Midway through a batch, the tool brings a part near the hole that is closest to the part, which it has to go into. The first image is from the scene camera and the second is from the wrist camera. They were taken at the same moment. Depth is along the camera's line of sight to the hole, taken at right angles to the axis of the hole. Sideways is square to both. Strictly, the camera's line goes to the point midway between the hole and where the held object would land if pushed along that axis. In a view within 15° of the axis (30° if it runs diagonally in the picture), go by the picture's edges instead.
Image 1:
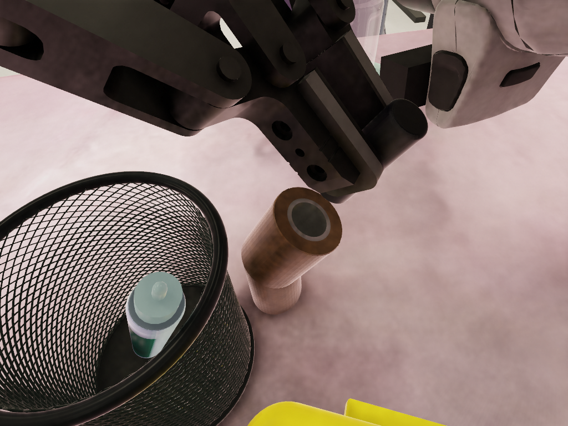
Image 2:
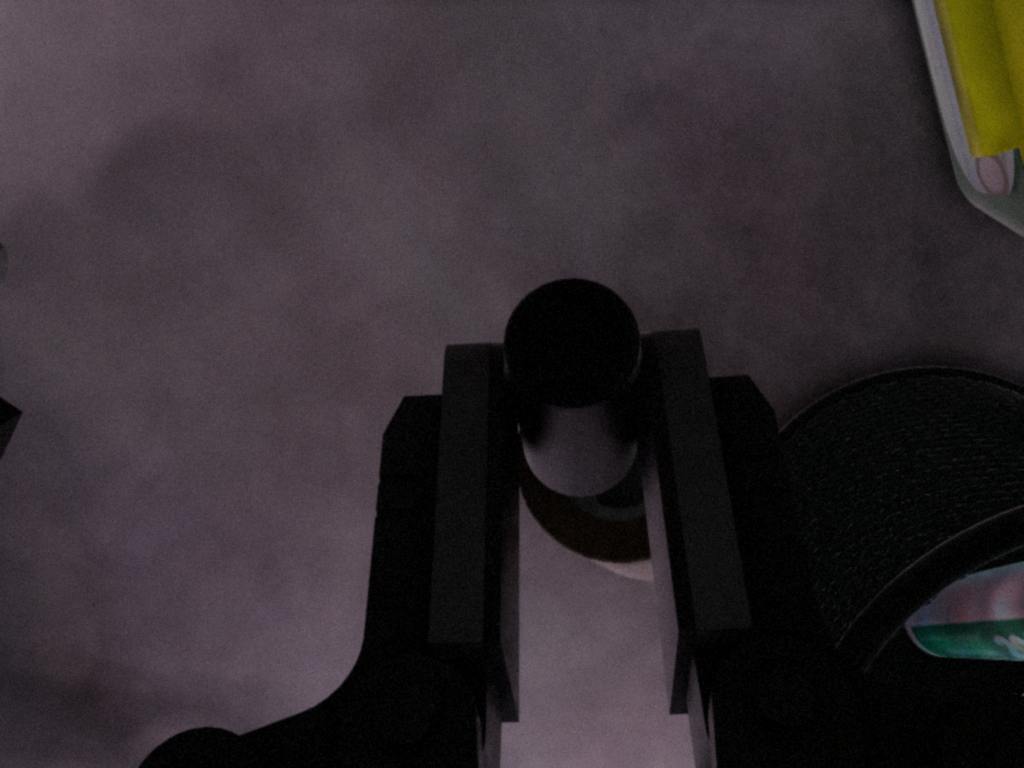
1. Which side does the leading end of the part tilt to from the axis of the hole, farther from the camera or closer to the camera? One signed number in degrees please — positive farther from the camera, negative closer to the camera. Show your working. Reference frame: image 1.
If it were straight, the part would be seen about 50° from end-on
It's seen about 40° from end-on
Its rear end leans 50 - 40 = 10° closer to the camera, so its leading end points farther from the camera
Final answer: +10
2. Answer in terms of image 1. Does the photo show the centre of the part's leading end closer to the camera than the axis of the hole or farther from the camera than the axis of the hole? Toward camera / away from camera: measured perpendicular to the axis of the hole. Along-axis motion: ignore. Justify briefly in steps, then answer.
Image 1: leading end at (333, 185), hole at (309, 219)
Image 2: leading end at (580, 441), hole at (619, 453)
Let g be the gap along the axis, d the offset away from image 1's camera, and s the offset to the right in image 1
s ≈ -2.4 mm
In image 1 it looks 16.0 mm out along the axis: 0.68 g + 0.74 d + 0.01 s = 16.0
In image 2 it looks -3.2 mm across the axis (right is positive): -0.72 d + 0.7 s = -3.2
Solving: g = 21.3 mm, d = 2.1 mm
Final answer: Farther
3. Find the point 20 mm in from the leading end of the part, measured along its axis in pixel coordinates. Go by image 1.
(362, 159)
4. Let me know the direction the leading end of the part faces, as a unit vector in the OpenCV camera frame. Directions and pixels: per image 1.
[-0.36, 0.37, 0.86]
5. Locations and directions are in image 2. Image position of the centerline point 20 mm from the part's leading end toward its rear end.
(576, 402)
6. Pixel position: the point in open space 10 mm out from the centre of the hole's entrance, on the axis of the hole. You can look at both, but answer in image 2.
(609, 440)
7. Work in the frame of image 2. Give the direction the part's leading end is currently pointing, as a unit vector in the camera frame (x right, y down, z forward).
[0.08, 0.28, 0.96]
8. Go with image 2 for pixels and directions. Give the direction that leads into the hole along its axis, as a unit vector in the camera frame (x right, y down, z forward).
[0.24, 0.24, 0.94]
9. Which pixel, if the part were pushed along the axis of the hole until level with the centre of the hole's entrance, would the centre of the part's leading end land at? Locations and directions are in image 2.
(605, 467)
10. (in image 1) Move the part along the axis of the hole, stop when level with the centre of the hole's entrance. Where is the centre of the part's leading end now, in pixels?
(307, 212)
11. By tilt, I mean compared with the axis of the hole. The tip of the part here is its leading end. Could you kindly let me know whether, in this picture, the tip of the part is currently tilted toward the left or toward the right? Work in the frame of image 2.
The tip is tilted toward the left.
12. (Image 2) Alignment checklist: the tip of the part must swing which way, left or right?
right
